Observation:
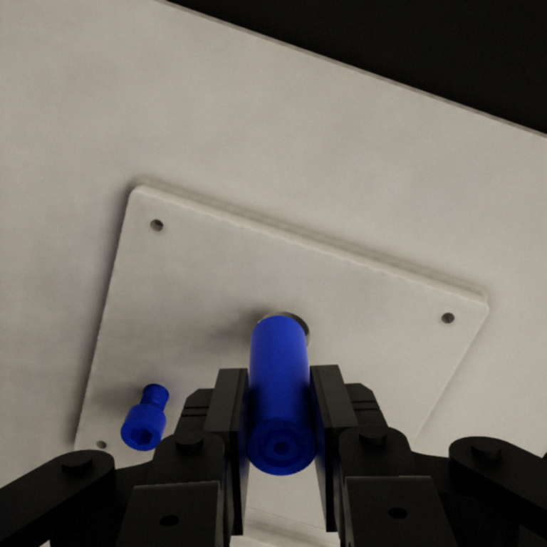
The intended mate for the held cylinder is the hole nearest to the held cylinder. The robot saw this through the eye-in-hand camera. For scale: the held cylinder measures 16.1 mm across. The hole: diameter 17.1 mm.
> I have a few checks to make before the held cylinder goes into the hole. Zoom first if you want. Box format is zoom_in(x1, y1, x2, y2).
zoom_in(170, 210, 500, 540)
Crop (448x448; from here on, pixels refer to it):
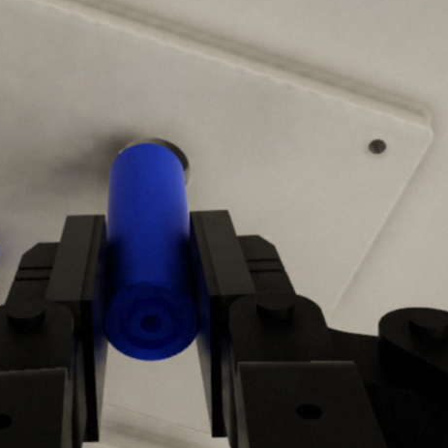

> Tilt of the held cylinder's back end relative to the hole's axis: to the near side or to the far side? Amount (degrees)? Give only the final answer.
Near side, 5°

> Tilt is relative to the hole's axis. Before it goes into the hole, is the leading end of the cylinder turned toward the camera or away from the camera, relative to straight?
away

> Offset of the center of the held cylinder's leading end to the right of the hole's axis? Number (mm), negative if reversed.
-1

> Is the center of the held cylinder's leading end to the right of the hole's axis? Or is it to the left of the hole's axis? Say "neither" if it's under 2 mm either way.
neither

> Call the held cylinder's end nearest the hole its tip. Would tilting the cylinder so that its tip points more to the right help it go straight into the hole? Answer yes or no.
yes

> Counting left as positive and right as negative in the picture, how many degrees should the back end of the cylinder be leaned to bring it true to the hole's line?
4°

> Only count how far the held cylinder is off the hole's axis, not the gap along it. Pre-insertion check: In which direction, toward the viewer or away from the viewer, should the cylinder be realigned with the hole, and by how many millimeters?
Away from the viewer, 5 mm

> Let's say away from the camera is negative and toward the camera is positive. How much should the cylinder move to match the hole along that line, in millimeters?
-5 mm

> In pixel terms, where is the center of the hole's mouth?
[151, 170]

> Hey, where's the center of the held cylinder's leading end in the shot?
[146, 175]

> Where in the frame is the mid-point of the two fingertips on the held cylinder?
[149, 279]

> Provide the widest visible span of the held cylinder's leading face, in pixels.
74 px

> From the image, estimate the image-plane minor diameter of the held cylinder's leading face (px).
65 px

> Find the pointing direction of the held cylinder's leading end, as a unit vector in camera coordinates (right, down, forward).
[-0.01, -0.39, 0.92]

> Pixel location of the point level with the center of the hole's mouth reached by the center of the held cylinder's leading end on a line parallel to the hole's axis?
[149, 150]

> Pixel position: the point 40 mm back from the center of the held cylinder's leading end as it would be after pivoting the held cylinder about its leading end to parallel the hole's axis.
[130, 304]

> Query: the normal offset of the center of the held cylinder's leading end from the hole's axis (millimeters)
5 mm
